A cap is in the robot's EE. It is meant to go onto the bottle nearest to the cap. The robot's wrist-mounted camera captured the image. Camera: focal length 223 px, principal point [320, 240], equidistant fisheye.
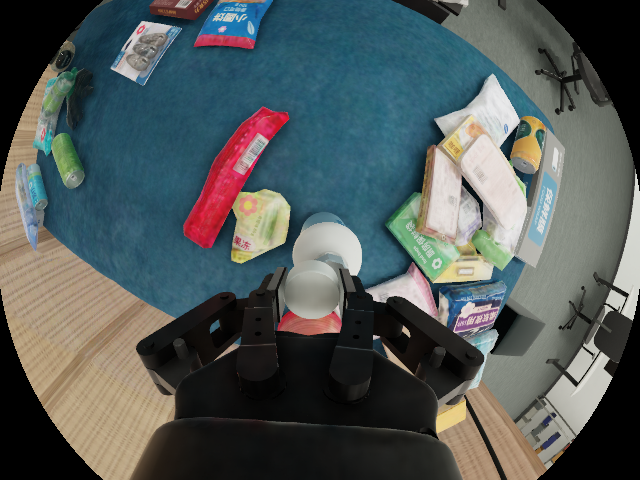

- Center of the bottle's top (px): [330, 277]
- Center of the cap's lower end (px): [312, 284]
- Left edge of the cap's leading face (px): [286, 285]
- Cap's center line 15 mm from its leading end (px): [311, 295]
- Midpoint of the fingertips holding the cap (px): [312, 284]
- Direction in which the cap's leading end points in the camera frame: [-0.02, -0.28, 0.96]
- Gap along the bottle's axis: 19 mm
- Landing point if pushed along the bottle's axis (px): [312, 273]
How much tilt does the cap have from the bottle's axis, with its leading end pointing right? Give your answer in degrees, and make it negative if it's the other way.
0
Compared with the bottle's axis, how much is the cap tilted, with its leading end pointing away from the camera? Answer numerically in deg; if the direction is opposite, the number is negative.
-1
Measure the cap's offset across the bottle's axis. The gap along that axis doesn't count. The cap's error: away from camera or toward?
Toward the camera.
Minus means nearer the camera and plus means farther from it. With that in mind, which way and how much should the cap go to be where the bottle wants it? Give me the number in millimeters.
+4 mm
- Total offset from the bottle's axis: 14 mm
